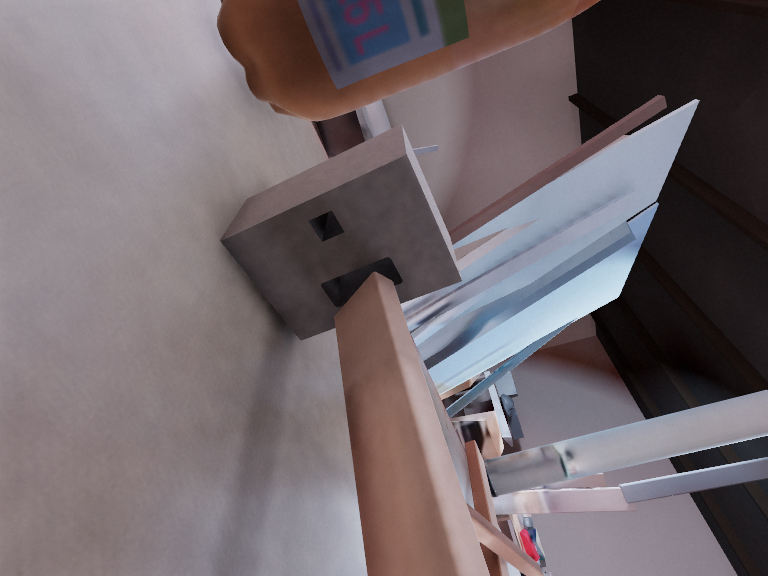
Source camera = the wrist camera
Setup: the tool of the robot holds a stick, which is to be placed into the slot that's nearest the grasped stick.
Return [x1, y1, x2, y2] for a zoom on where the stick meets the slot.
[200, 156, 620, 576]
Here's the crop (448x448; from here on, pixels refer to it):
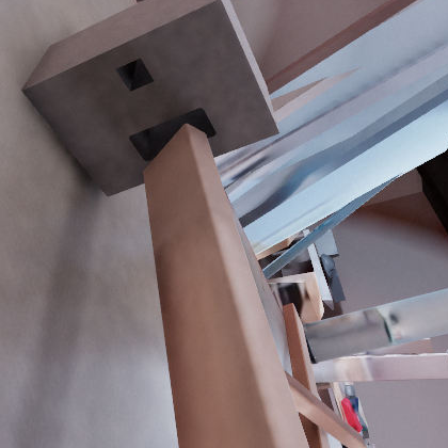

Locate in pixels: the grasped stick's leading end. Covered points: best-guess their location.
(173, 153)

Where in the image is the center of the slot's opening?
(172, 135)

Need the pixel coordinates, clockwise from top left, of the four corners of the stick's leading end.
(185, 122), (207, 134), (163, 182), (142, 172)

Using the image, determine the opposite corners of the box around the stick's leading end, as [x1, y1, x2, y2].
[142, 122, 207, 182]

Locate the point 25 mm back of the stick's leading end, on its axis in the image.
(184, 201)

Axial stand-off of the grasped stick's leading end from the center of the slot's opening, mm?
4 mm

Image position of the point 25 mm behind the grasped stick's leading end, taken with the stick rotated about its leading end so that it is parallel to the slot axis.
(171, 201)

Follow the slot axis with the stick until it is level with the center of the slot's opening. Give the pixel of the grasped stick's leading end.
(174, 146)

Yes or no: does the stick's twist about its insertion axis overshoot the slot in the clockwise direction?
No

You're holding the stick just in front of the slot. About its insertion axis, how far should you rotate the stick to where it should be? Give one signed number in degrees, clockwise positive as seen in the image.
+26°

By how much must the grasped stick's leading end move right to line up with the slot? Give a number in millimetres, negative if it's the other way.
-1

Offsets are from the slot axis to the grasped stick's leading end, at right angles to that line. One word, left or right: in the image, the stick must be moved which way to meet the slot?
left

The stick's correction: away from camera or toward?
Toward the camera.

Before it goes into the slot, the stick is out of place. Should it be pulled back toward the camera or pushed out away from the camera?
Pulled back

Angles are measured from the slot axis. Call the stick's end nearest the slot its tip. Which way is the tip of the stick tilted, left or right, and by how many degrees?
Left, 10 degrees

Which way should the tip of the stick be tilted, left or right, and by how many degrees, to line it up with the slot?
Right, 10 degrees
